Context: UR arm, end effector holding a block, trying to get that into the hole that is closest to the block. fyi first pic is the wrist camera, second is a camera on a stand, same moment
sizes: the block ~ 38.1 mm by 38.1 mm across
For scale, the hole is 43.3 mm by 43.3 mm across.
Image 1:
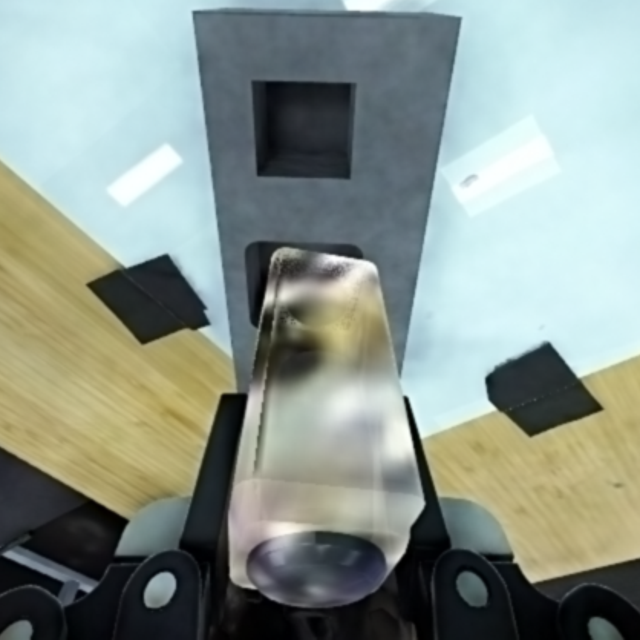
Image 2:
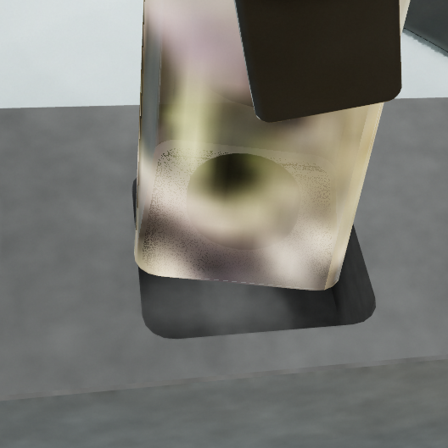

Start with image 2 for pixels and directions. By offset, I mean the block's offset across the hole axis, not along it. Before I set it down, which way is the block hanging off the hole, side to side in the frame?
Left

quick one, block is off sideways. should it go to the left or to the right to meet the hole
to the right

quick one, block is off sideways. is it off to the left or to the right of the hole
to the left

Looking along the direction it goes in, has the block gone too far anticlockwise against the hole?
No

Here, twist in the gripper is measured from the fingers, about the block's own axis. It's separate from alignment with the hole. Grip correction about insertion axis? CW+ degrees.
-10°

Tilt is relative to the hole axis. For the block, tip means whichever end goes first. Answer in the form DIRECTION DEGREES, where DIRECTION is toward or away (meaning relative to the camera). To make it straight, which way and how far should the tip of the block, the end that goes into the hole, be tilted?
away 2

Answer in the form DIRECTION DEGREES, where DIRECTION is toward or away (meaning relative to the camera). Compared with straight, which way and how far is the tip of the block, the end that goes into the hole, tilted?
toward 2

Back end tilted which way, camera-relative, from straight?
Away from the camera.

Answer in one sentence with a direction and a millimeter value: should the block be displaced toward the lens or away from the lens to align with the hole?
It should be displaced 4.9 mm toward the lens.

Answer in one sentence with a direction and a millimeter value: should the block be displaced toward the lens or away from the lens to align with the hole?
It should be displaced 4.9 mm toward the lens.
